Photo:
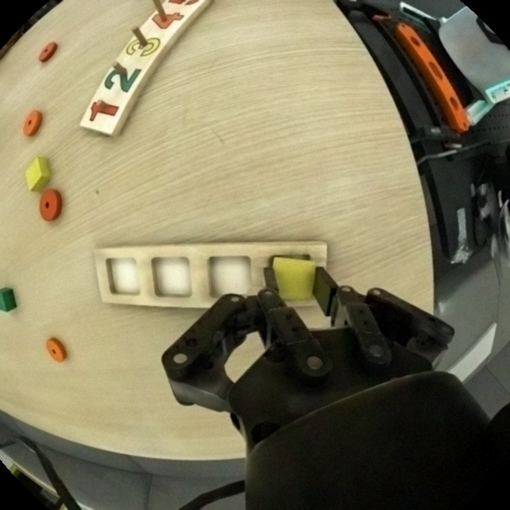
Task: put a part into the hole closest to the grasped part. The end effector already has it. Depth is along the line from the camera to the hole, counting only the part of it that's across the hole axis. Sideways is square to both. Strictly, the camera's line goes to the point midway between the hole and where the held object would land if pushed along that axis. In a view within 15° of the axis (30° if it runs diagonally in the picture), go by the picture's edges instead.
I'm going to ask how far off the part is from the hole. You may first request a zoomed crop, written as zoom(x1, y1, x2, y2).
zoom(240, 230, 340, 330)
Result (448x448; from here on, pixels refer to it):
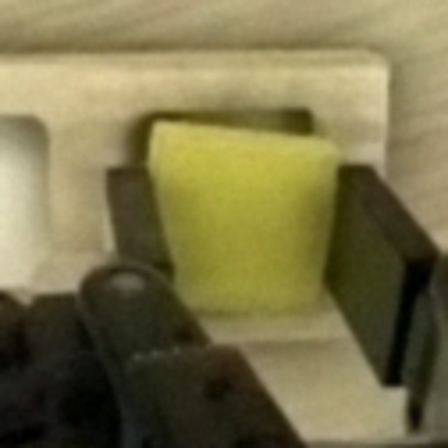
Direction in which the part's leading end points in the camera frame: [-0.05, -0.22, 0.97]

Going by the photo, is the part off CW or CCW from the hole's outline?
It's off 8° CW.
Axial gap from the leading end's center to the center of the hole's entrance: 8.6 mm

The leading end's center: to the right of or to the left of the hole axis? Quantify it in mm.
Left, 0.4 mm
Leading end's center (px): (229, 210)
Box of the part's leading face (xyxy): [128, 118, 329, 294]
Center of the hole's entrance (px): (229, 207)

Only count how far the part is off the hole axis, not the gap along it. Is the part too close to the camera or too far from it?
Too close

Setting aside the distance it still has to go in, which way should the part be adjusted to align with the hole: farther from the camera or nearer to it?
Farther

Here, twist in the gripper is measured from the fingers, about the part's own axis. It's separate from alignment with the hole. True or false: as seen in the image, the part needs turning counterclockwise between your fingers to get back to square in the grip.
True

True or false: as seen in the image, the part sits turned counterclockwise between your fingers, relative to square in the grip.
False
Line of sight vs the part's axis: 22°
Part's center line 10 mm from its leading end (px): (241, 229)
